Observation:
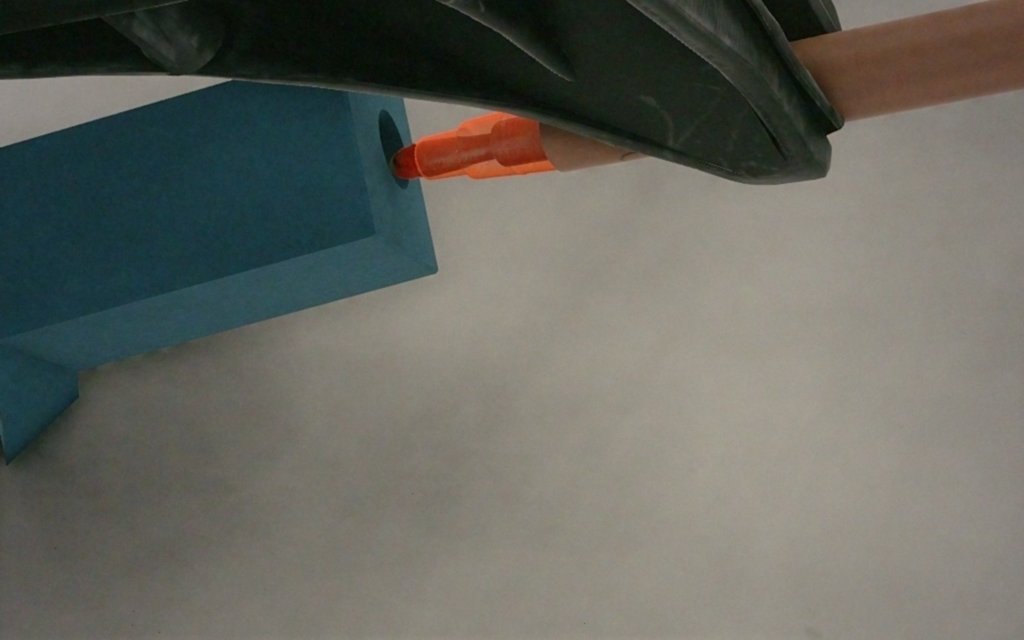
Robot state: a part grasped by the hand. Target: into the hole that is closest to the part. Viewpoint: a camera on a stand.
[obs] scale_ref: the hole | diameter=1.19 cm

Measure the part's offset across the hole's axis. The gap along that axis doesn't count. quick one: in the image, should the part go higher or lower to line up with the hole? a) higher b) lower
a
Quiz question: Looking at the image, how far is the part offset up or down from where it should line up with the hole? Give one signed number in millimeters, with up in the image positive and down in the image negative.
-2.3 mm
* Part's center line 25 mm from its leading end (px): (546, 136)
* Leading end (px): (390, 167)
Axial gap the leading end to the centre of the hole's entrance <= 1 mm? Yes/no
Yes
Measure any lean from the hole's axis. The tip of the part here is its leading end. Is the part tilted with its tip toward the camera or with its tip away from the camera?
It's tilted 15° with its tip away from the camera.
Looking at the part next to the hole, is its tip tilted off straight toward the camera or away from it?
Its tip is tilted off away from the camera.
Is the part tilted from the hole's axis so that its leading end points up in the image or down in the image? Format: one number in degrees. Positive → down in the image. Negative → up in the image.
-4
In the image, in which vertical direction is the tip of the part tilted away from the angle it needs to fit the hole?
Up
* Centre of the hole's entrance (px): (393, 149)
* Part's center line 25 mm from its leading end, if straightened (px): (558, 120)
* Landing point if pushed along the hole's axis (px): (386, 168)
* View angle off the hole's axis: 75 deg
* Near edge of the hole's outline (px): (383, 152)
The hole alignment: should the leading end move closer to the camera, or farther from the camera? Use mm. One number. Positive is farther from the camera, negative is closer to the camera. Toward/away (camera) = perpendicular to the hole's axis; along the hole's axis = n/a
6.9
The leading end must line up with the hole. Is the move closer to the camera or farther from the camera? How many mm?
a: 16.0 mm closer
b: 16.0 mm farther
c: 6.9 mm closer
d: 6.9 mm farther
d
